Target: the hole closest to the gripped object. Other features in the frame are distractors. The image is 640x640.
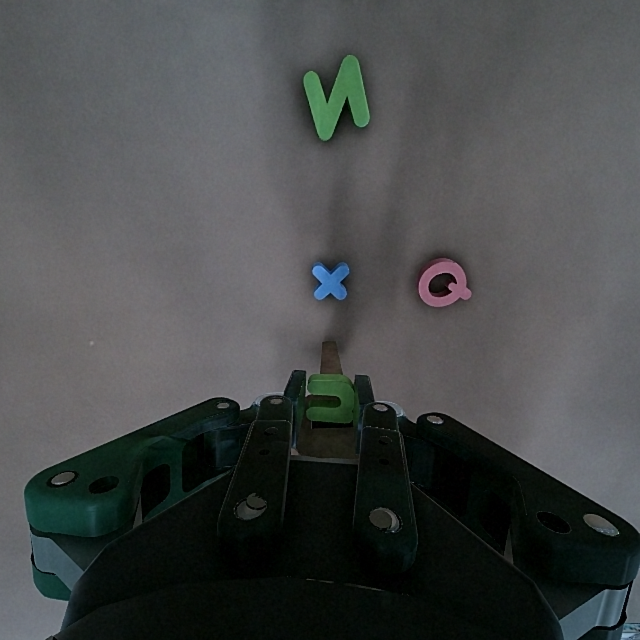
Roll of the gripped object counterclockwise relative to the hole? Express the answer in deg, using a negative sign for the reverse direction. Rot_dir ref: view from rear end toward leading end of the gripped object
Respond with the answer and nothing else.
-3
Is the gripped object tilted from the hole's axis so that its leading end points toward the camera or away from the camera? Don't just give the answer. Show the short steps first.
Leading end at (331, 419)
20 mm back along its center line: (331, 383)
If it were straight, that would be at (330, 388)
The difference has a component of 6.2 px away from the camera
At about 1.29 px/mm, that's 6.2 / 1.29 = 4.8 mm
Its rear end leans asin(4.8 / 20) = 14° that way, so its leading end points toward the camera
Answer: toward
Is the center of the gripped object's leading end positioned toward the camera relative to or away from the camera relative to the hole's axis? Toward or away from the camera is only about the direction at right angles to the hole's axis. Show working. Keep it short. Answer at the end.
Leading end at (331, 419), hole at (334, 421)
Gap along the axis ≈ 4.8 mm
Pushed straight in, it lands at (331, 425)
Its miss has a component of 4.5 px toward the camera
Scale that way ≈ 1.41 px/mm
Offset = 4.5 / 1.41 = 3.2 mm
Answer: toward
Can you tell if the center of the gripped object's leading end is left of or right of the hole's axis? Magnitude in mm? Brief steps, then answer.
Leading end at (331, 419), hole at (334, 421)
Gap along the axis ≈ 4.8 mm
Pushed straight in, it lands at (331, 425)
Its miss has a component of 3.6 px left
Scale that way ≈ 1.89 px/mm
Offset = 3.6 / 1.89 = 1.9 mm
Answer: left, 1.9 mm
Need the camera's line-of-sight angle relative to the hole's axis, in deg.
45°
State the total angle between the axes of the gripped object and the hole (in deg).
14°
